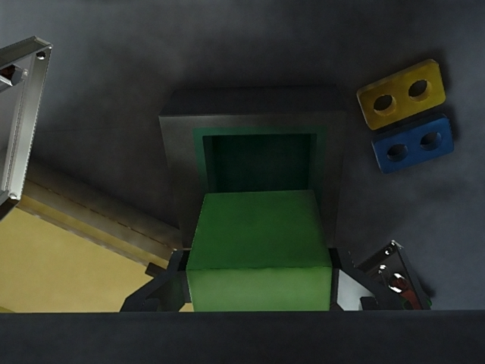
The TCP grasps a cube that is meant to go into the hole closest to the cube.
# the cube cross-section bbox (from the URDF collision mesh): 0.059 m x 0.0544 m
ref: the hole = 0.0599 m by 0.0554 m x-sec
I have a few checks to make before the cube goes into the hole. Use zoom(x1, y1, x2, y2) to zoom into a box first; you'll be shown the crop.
zoom(90, 70, 380, 360)
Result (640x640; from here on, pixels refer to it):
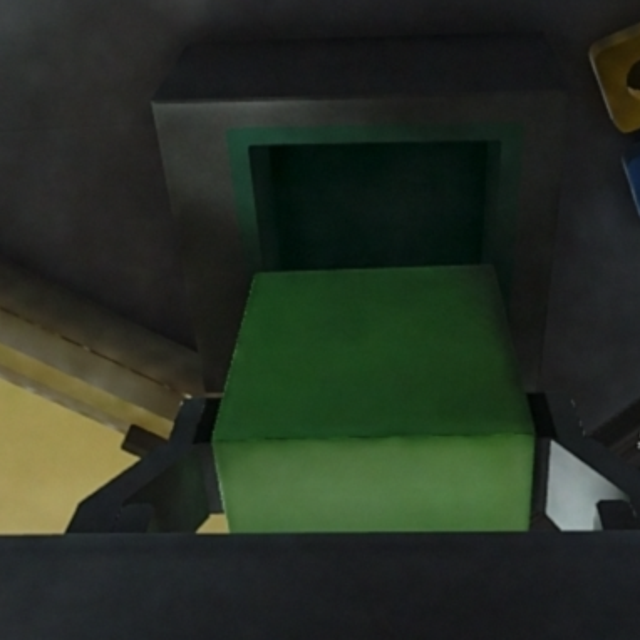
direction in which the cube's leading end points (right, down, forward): [0.04, -0.48, 0.88]
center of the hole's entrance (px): [376, 241]

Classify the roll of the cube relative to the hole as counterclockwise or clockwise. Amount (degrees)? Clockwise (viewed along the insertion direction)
counterclockwise, 1 deg

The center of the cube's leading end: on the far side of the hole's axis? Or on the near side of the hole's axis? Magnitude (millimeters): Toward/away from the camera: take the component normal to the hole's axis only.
far side, 29.1 mm
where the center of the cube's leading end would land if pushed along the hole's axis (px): [378, 331]
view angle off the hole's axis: 32 deg
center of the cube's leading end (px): [377, 356]
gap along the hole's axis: 10.6 mm

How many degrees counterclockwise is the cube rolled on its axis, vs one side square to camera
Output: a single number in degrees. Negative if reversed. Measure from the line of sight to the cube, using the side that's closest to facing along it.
2

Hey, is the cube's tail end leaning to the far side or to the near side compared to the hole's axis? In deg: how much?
near side, 4 deg

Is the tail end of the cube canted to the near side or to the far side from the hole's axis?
near side
